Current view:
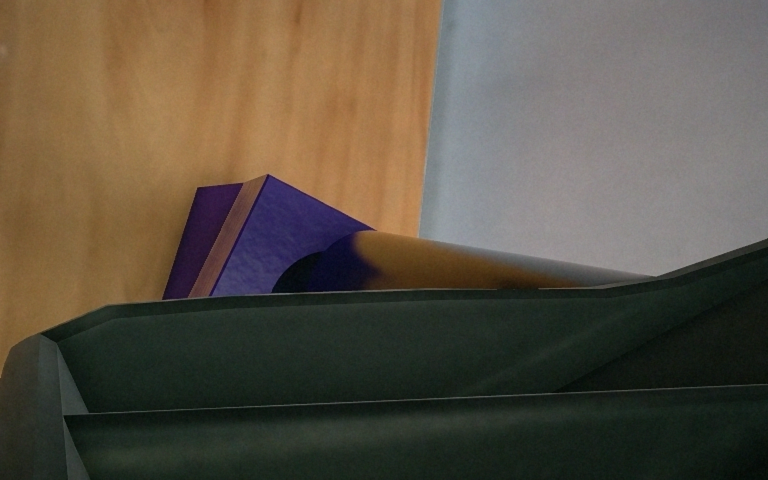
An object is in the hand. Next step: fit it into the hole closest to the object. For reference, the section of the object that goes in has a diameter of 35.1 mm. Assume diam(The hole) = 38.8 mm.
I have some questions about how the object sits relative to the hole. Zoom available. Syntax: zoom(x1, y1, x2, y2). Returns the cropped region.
zoom(190, 130, 510, 450)
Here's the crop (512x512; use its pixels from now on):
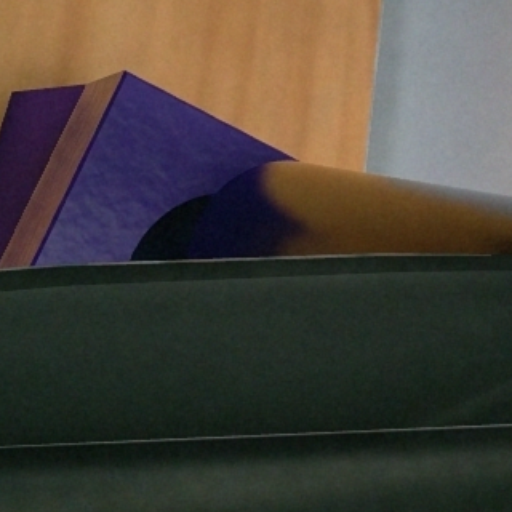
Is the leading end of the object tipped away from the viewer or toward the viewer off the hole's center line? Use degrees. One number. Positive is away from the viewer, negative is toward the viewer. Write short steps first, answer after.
Leading end at (283, 258)
10 mm back along its center line: (301, 266)
If it were straight, that would be at (303, 262)
The difference has a component of 0.7 px toward the viewer
At about 5.49 px/mm, that's 0.7 / 5.49 = 0.1 mm
Its tail end leans asin(0.1 / 10) = 1° that way, so its leading end points away from the viewer
=> +1
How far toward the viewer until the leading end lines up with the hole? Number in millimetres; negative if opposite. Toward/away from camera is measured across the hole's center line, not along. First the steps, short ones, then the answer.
Leading end at (283, 258), hole at (226, 299)
Gap along the axis ≈ 8.3 mm
Pushed straight in, it lands at (268, 256)
Its miss has a component of 30.6 px away from the viewer
Scale that way ≈ 5.19 px/mm
Offset = 30.6 / 5.19 = 5.9 mm
=> +5.9
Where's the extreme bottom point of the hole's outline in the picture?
(200, 404)
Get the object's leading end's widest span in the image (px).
198
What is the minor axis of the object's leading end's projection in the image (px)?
185
